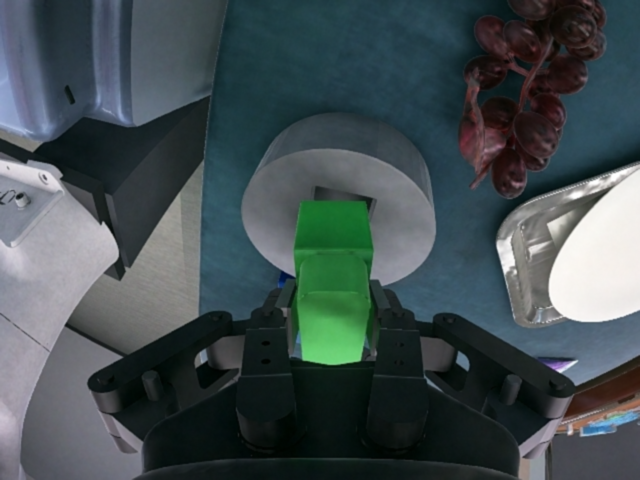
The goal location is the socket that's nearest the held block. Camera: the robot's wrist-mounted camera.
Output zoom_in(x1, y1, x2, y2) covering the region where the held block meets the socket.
zoom_in(210, 100, 520, 410)
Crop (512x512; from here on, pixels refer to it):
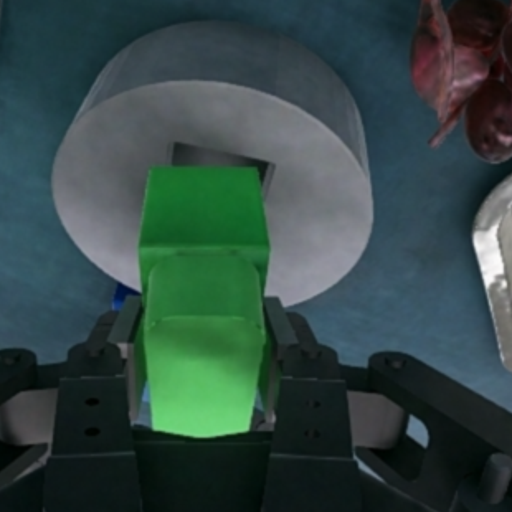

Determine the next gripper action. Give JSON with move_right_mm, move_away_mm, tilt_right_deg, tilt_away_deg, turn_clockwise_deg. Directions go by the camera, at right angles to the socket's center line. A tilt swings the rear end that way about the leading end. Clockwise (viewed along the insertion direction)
{"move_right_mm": 0.1, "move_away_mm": 1.6, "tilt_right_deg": -8, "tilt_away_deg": 10, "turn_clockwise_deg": 8}
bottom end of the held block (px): (202, 247)
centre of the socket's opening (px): (207, 222)
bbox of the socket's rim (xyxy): [153, 140, 277, 286]
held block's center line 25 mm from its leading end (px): (202, 303)
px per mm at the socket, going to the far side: 1.9
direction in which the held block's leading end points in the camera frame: [0.03, -0.64, 0.77]
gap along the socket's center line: 12.7 mm
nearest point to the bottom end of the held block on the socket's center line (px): (201, 250)
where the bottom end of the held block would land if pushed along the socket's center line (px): (207, 219)
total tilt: 12°
